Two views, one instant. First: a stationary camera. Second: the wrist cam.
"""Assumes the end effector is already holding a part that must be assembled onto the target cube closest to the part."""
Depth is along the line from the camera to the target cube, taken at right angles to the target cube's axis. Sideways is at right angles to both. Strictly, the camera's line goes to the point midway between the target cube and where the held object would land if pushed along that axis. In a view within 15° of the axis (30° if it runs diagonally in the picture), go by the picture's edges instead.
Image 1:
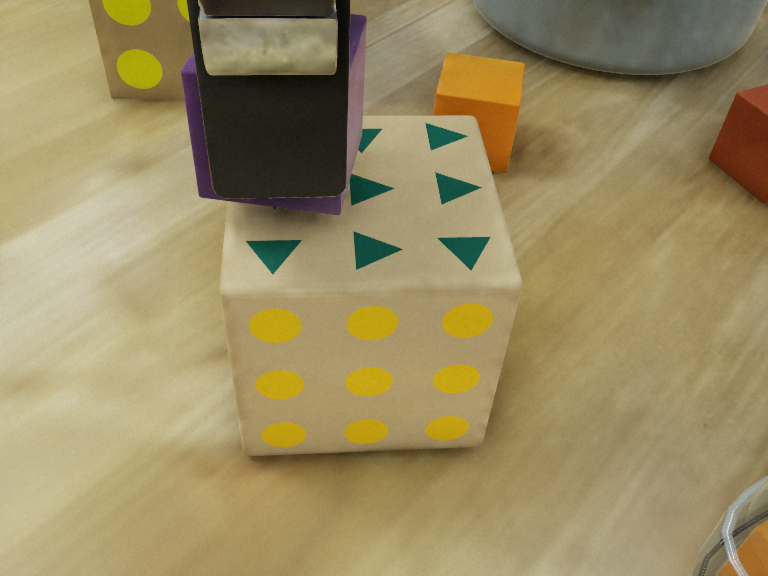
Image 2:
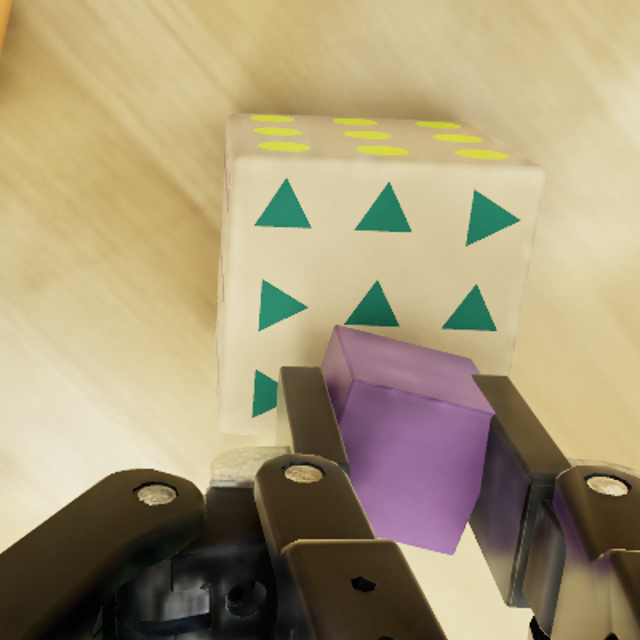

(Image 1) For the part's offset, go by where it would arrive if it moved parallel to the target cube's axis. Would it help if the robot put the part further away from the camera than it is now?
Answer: Yes
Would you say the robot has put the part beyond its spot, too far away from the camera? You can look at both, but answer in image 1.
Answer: No
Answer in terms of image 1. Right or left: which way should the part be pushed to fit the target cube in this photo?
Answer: It should be pushed to the right.
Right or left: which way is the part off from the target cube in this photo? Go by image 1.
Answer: It's off to the left.
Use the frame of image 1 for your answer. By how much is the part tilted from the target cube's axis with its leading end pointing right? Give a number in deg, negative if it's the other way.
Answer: 0
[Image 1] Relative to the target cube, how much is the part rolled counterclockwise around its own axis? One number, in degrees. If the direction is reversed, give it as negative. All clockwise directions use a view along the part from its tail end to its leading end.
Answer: -12
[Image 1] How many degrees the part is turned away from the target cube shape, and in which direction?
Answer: 12° clockwise
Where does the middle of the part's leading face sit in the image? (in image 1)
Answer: (284, 165)
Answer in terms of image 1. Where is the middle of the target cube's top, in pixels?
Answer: (365, 188)
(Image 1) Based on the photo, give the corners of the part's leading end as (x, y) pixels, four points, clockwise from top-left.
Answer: (236, 120), (362, 135), (340, 217), (198, 198)
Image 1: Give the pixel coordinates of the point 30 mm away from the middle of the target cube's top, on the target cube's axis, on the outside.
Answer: (370, 50)
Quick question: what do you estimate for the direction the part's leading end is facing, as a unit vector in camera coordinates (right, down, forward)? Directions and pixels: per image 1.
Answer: [-0.05, 0.70, 0.71]
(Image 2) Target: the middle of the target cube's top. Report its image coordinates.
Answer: (373, 310)
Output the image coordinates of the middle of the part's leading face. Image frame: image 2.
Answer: (380, 404)
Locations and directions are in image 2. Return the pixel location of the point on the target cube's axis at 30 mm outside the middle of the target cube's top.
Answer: (404, 374)
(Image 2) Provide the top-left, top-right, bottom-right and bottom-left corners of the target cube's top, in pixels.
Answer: (234, 155), (549, 168), (498, 449), (217, 436)
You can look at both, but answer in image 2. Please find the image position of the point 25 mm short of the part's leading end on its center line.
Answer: (405, 470)
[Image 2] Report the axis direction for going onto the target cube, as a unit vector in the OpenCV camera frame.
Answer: [0.04, -0.38, 0.93]
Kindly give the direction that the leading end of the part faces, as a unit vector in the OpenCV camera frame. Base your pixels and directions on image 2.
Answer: [0.05, -0.37, 0.93]
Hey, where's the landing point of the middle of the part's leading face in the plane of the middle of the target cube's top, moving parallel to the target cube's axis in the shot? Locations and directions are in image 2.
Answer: (373, 388)
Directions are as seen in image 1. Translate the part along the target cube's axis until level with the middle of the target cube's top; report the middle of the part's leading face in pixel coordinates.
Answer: (286, 195)
